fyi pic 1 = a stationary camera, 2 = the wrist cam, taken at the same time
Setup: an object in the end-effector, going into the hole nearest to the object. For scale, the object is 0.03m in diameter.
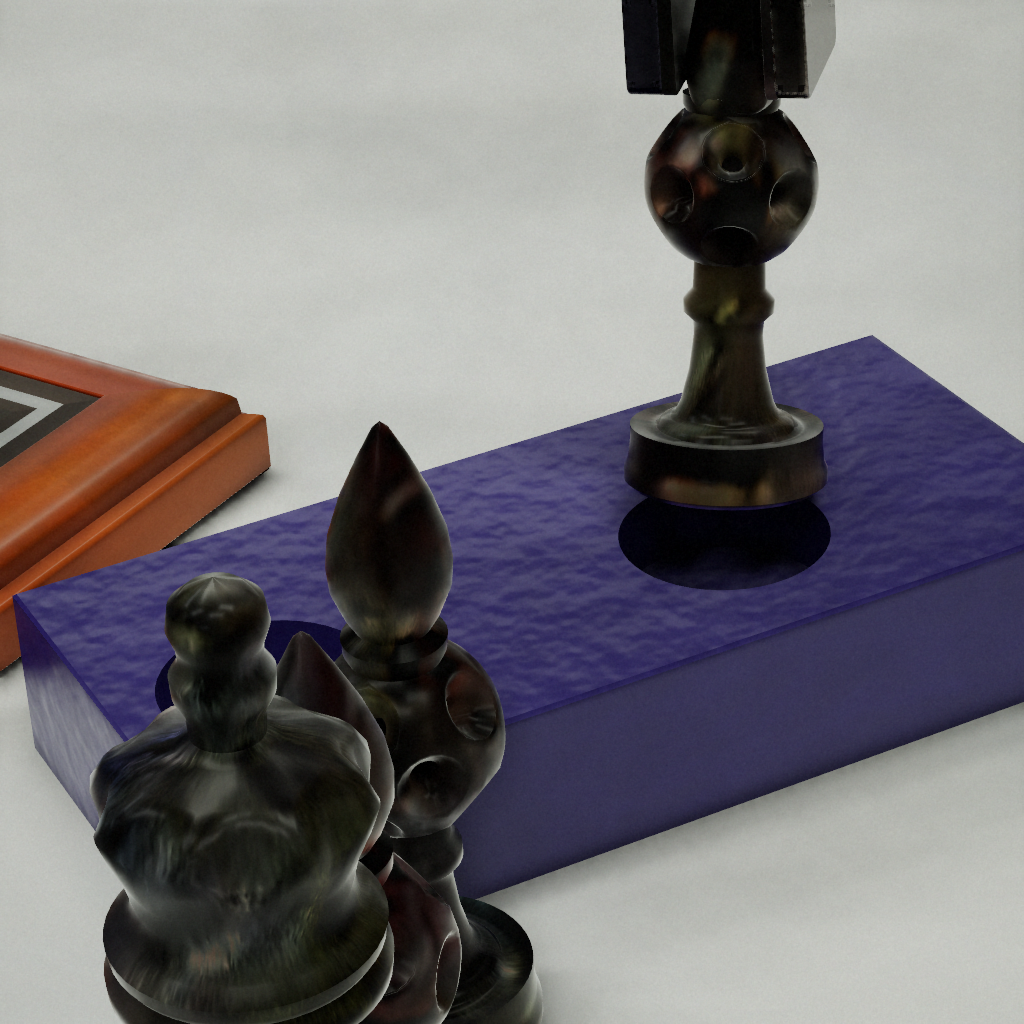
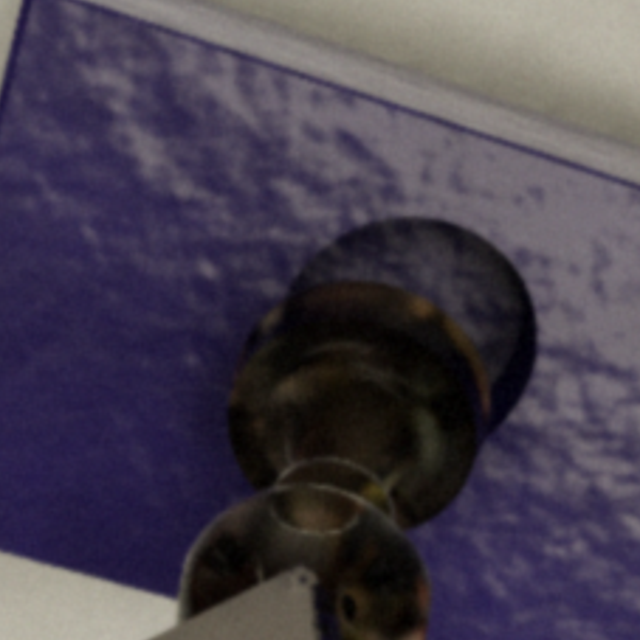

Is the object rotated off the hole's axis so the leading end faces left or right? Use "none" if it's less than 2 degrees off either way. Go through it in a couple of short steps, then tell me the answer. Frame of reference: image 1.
Leading end at (725, 484)
50 mm back along its center line: (734, 150)
If it were straight, that would be at (719, 177)
The difference has a component of 15.4 px right
At about 7.06 px/mm, that's 15.4 / 7.06 = 2.2 mm
Its tail end leans asin(2.2 / 50) = 3° that way, so its leading end points left
=> Left

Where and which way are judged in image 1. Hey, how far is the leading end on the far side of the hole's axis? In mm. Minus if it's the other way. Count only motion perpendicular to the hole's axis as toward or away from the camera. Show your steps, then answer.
Image 1: leading end at (725, 484), hole at (724, 533)
Image 2: leading end at (362, 393), hole at (405, 346)
Let g be the gap along the axis, d the offset away from image 1's camera, and s the offset to the right in image 1
s ≈ 0.3 mm
In image 1 it looks 7.3 mm out along the axis: 0.85 g + 0.52 d = 7.3
In image 2 it looks -6.2 mm across the axis (right is positive): -0.9 d - 0.44 s = -6.2
Solving: g = 4.5 mm, d = 6.7 mm
=> 6.7

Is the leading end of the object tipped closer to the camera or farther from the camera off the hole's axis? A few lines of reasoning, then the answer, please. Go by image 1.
If it were straight, the object would be seen about 60° from end-on
It's seen about 73° from end-on
Its tail end leans 73 - 60 = 13° farther from the camera, so its leading end points closer to the camera
=> Closer
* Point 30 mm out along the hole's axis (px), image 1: (720, 353)
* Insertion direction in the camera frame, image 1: [0.05, 0.86, 0.51]
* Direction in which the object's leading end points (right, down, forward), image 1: [-0.01, 0.95, 0.30]
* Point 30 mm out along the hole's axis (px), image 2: (430, 445)
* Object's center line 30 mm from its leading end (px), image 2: (320, 530)
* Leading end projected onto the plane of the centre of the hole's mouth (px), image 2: (360, 380)
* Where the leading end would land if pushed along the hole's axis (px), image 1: (725, 509)

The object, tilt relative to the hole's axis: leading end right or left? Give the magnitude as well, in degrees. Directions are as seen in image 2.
Right, 13 degrees

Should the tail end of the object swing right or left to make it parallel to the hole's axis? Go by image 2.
Right

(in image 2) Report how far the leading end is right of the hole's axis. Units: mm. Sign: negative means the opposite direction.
-6.1

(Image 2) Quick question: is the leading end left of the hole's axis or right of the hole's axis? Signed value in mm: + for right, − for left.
-6.1

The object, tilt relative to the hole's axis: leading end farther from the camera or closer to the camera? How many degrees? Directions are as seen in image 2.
Closer, 4 degrees
